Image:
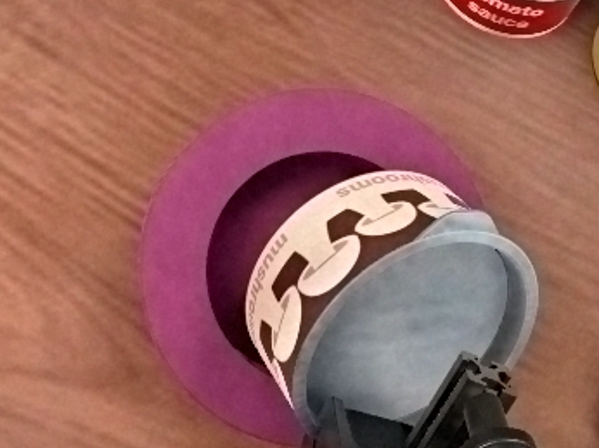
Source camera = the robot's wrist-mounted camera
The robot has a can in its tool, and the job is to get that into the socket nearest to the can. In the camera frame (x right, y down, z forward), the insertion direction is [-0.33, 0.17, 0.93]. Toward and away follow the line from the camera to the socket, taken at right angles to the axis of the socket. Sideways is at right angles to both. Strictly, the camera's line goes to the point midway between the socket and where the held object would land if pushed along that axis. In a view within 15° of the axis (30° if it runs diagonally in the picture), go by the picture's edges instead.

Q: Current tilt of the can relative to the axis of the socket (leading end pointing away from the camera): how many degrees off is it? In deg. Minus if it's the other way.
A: -23
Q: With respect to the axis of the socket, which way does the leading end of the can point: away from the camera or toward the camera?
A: Toward
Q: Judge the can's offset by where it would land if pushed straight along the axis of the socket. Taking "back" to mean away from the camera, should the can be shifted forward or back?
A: forward
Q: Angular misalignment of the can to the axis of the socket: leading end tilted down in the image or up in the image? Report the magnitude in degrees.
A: Up, 23 degrees
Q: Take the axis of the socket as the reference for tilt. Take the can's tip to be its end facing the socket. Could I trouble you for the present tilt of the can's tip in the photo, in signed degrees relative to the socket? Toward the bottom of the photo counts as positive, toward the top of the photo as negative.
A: -23°
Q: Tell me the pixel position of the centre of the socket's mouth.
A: (326, 271)
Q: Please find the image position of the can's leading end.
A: (361, 279)
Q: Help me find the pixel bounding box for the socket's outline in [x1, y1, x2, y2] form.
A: [206, 151, 438, 388]
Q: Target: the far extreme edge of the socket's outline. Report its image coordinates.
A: (434, 303)
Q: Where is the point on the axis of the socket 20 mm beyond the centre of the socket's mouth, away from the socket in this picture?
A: (345, 277)
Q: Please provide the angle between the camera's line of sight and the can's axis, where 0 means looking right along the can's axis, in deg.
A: 45 degrees
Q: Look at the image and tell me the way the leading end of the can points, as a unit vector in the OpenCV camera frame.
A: [-0.50, -0.34, 0.80]
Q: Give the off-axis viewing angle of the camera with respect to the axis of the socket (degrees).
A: 15 degrees
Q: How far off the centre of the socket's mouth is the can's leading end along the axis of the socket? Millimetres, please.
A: Hard to tell when looking along the axis: roughly 9 to 33 mm. A side view would settle it.
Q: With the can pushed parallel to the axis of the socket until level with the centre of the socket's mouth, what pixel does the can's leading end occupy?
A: (343, 274)
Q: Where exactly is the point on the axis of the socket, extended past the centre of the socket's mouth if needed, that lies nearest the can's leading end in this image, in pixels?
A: (343, 276)
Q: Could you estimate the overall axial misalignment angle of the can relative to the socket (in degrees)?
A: 32 degrees
